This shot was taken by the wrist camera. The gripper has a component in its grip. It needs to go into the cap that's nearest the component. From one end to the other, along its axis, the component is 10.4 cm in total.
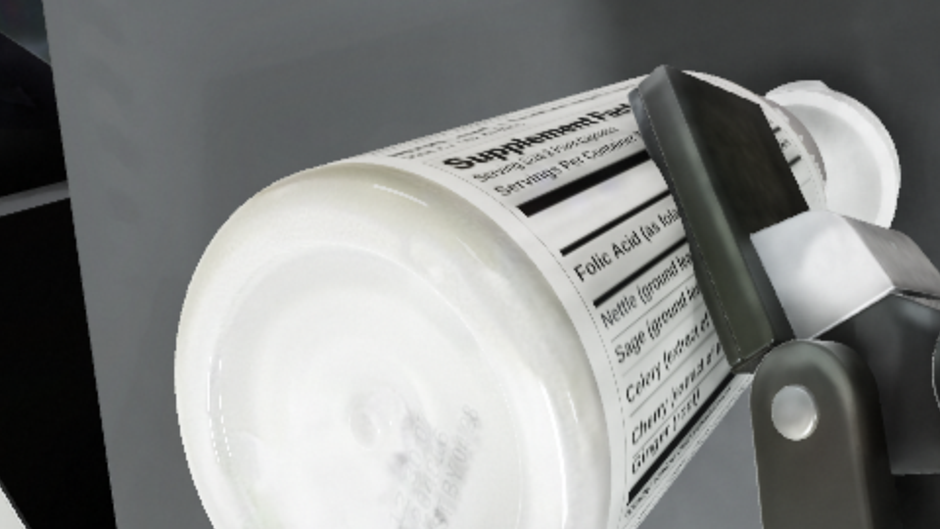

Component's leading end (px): (739, 181)
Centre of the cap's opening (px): (801, 183)
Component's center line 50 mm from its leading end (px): (622, 259)
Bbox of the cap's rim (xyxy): [726, 104, 882, 262]
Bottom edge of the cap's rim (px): (800, 261)
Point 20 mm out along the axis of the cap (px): (775, 209)
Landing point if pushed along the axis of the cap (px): (777, 151)
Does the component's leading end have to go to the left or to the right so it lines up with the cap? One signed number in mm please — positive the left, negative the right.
-5.6
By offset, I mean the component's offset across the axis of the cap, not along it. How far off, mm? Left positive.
5.6 mm
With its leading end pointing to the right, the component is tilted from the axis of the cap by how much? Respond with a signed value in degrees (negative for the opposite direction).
0.8
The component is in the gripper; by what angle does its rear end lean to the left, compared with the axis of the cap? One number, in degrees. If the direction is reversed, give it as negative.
0.8
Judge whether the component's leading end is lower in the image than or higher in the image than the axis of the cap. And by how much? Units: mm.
Higher, 6.7 mm
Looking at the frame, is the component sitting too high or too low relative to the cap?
Too high
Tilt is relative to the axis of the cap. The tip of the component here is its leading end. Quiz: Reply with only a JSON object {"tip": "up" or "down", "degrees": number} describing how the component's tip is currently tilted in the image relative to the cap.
{"tip": "down", "degrees": 1.6}
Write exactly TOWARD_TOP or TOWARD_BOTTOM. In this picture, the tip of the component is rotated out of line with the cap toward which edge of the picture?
TOWARD_BOTTOM
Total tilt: 1.8 deg
